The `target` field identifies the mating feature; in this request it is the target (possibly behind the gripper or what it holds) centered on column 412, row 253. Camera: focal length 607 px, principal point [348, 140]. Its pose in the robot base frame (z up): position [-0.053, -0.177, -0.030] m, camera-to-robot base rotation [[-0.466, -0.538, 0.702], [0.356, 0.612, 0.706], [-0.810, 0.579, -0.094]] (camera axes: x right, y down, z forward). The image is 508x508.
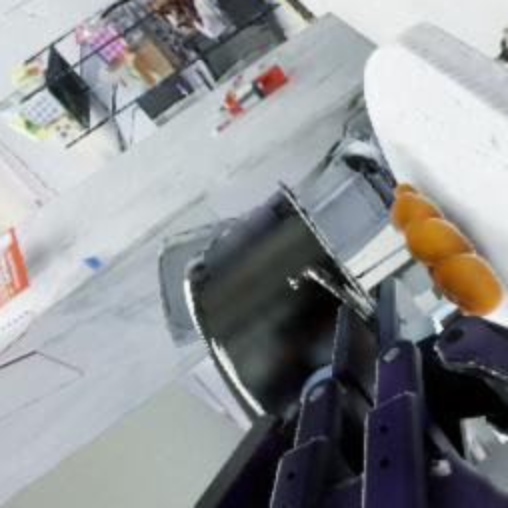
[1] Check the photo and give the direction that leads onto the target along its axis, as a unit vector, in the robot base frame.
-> [0.00, 0.00, -1.00]
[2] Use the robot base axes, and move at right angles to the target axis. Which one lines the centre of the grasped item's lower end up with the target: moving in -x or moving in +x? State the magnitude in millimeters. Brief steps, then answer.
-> Move down in the image ≈ -1.6 mm, along [-0.84, 0.54, 0.00]
Move away from the camera ≈ 0.2 mm, along [0.54, 0.84, 0.00]
x: -1.6 × -0.84 + 0.2 × 0.54 = 1.5 mm
Final answer: +x, 1.5 mm
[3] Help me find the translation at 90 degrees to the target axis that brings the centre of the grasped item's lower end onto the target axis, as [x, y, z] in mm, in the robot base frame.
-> [1.4, -0.7, 0.0]
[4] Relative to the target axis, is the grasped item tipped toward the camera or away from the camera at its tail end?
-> Toward
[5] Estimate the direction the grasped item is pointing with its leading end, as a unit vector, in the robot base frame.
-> [0.03, 0.04, -1.00]
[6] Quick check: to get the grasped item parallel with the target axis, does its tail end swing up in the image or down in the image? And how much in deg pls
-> 0 deg
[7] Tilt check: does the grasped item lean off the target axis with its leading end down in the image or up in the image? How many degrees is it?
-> 0 deg
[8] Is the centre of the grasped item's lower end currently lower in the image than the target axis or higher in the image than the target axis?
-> Lower
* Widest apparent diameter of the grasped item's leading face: 300 px
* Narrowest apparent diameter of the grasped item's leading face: 7 px
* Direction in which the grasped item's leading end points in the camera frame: [0.81, -0.57, 0.14]
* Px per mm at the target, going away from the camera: 0.2
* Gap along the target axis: 29.8 mm
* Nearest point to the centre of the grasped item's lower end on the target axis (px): [361, 291]
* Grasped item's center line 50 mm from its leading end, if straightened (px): [273, 361]
